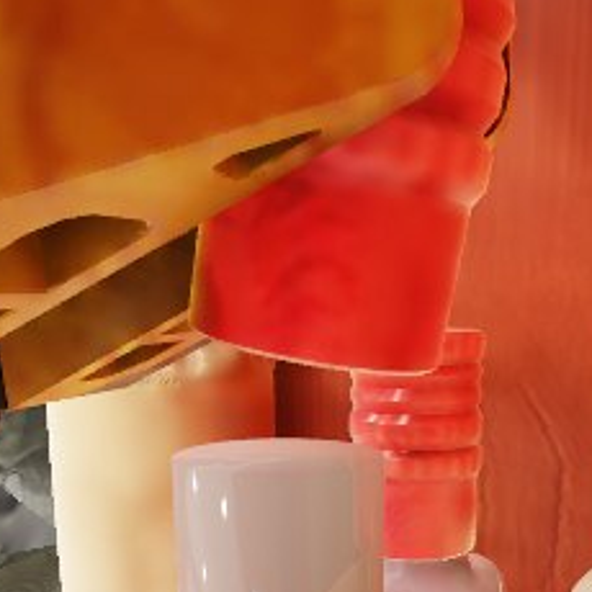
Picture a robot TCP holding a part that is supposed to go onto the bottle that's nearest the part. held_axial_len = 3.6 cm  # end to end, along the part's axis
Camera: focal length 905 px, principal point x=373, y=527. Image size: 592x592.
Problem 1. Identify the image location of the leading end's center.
x=314, y=349
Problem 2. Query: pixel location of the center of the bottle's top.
x=279, y=454
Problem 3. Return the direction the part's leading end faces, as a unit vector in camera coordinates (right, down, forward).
[-0.18, 0.94, 0.30]
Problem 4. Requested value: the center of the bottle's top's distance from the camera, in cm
7.9 cm
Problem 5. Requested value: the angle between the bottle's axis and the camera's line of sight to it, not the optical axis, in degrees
80°
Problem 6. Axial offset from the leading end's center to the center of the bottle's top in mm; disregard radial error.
9.1 mm
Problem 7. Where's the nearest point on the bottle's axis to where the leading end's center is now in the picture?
x=276, y=348
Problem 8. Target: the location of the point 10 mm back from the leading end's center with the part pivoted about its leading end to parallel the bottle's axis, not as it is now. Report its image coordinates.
x=311, y=221
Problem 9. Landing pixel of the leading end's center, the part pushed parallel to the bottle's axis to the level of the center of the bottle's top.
x=316, y=457
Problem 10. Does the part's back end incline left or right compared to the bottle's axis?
right
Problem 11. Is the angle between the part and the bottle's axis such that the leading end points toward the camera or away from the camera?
away
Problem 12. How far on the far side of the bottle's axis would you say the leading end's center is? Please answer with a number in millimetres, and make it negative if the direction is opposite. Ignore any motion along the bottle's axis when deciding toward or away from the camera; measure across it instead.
-2.1
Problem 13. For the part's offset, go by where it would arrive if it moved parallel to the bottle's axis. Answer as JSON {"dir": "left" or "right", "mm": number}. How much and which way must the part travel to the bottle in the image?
{"dir": "left", "mm": 3.2}
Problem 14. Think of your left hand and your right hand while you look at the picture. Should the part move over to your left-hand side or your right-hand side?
It should move over to the left-hand side.
